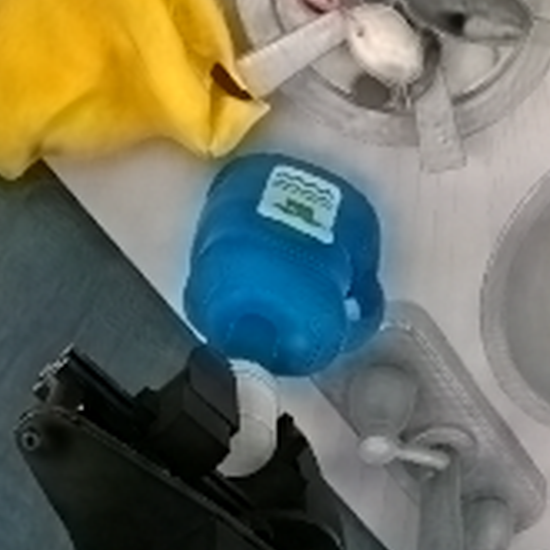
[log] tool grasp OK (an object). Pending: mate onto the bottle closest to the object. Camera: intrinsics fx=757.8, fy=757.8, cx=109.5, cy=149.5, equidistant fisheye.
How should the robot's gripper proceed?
Tilt the object's back end 11 degrees left and 12 degrees away from the camera, pivoting on its leading end. Then push it straight on.
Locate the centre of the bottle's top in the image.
(246, 358)
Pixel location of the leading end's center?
(233, 399)
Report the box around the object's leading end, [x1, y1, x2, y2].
[186, 358, 278, 437]
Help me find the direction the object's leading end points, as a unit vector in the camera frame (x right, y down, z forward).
[0.11, -0.18, 0.98]
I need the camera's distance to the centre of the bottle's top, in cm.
22.2 cm
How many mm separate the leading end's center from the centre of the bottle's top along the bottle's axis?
18.4 mm
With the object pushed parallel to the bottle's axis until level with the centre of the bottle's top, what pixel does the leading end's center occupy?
(246, 361)
